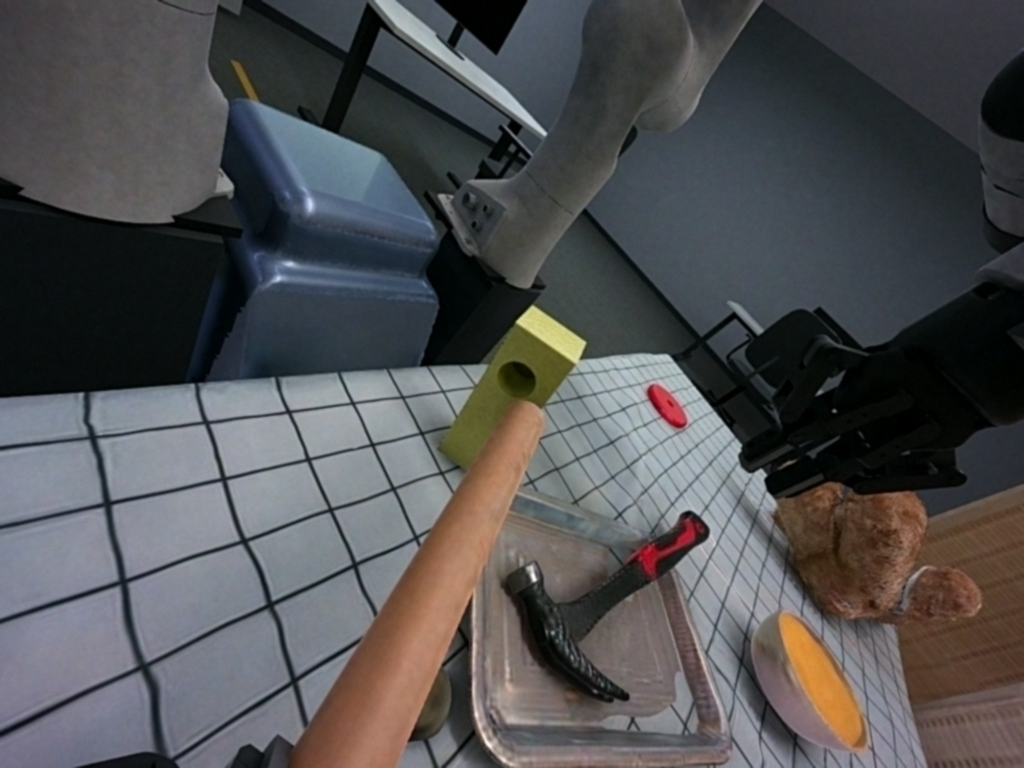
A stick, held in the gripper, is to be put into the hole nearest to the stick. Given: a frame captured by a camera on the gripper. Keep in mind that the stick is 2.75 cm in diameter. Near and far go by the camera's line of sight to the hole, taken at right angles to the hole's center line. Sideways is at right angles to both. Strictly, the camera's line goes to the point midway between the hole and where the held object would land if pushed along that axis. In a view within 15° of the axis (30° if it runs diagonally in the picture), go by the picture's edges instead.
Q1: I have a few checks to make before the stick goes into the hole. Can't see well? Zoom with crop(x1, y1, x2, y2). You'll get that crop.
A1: crop(410, 280, 640, 510)
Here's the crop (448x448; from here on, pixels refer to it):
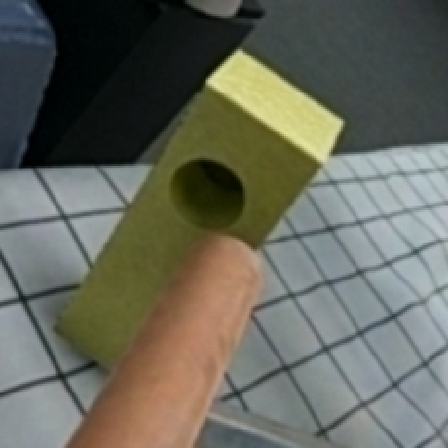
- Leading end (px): (224,268)
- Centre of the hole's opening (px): (206,195)
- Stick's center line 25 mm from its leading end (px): (202,310)
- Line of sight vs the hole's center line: 31°
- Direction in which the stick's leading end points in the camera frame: [0.30, -0.45, 0.84]
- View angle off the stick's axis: 36°
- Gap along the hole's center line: 27.3 mm
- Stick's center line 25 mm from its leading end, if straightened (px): (202,309)
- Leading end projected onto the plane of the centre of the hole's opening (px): (245,231)
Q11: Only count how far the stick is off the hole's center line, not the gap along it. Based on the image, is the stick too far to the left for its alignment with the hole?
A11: No
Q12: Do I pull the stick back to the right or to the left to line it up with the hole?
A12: left
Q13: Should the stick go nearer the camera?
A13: Yes
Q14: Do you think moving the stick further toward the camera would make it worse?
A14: No
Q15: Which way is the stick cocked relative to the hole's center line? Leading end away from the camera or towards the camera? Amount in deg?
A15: 1° towards
